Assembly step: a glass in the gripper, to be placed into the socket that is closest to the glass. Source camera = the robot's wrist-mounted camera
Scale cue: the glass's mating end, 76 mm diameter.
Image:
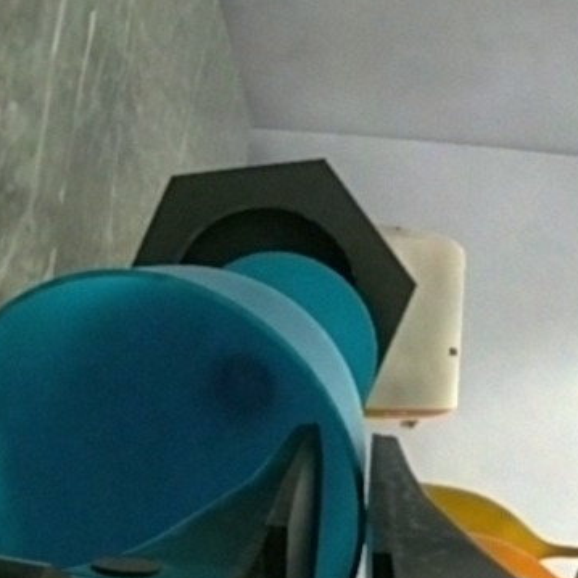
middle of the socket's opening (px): [260, 301]
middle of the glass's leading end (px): [276, 352]
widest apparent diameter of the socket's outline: 195 px
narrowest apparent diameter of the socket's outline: 192 px
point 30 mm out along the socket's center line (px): [251, 302]
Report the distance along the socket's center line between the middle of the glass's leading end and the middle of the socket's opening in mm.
Unclear when looking along the axis: roughly 5 to 36 mm. A look from the side would settle it.
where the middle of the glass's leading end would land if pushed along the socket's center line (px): [279, 350]
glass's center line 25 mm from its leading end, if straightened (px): [271, 357]
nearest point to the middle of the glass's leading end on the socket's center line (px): [257, 301]
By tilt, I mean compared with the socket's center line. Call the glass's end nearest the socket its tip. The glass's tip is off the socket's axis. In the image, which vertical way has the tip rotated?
Up
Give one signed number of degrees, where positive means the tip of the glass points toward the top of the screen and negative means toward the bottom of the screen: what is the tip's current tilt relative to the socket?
6
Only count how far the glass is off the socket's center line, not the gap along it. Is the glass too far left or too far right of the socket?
right
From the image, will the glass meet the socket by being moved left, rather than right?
Yes
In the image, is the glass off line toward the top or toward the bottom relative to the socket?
Toward the bottom
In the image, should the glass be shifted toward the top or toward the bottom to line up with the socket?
Toward the top
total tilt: 7°
